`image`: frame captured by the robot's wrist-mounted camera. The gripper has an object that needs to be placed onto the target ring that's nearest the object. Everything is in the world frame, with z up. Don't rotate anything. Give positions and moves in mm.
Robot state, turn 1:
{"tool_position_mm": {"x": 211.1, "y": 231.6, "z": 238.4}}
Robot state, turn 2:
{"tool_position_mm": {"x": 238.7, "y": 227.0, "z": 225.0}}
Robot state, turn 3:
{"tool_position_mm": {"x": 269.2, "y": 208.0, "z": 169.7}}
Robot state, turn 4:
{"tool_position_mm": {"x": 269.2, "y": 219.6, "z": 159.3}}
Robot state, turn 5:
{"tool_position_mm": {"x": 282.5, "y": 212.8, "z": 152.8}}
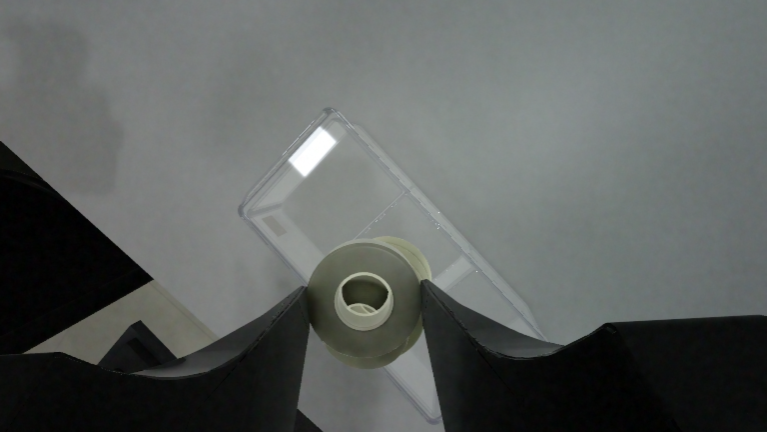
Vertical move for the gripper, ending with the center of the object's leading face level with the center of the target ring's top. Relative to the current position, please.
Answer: {"x": 0.0, "y": 0.0, "z": -7.6}

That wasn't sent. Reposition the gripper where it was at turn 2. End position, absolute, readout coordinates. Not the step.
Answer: {"x": 238.7, "y": 227.0, "z": 225.0}

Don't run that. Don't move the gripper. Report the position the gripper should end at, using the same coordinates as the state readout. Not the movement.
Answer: {"x": 282.5, "y": 212.8, "z": 152.8}
